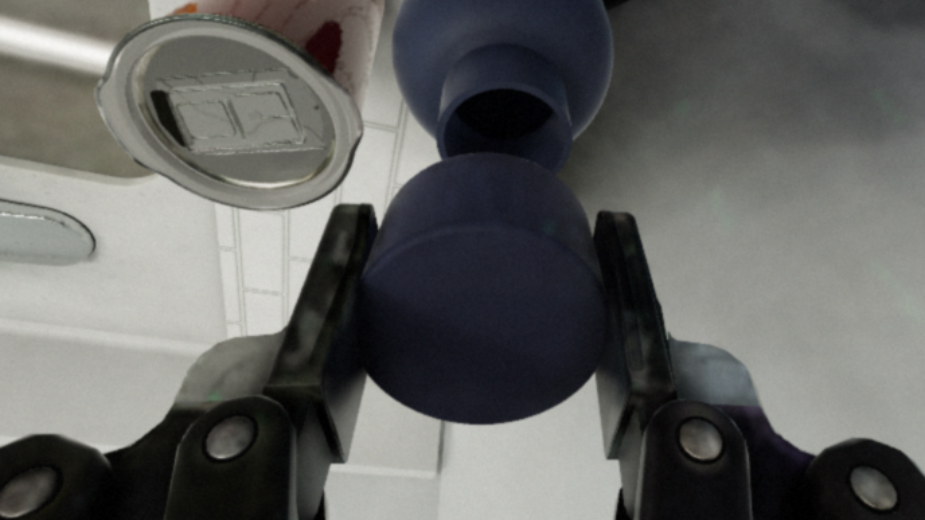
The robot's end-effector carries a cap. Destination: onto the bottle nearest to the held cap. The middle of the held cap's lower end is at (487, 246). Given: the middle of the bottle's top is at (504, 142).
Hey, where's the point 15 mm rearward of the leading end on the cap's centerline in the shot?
(484, 291)

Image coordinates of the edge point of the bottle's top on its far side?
(504, 195)

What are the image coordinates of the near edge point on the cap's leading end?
(487, 150)

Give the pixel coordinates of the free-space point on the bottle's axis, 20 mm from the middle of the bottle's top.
(505, 190)

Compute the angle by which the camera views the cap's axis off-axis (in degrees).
32°

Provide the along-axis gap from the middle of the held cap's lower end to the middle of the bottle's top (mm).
44.4 mm

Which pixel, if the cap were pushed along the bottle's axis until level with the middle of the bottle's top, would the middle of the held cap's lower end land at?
(490, 126)

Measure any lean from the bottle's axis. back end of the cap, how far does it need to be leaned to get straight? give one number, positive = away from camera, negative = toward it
+13°

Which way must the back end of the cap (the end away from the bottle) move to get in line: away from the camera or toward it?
Away from the camera

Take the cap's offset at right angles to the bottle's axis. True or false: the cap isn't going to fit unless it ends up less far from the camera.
False

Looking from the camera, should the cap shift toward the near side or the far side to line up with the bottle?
Far side

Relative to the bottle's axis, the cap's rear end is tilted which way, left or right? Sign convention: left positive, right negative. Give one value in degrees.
1
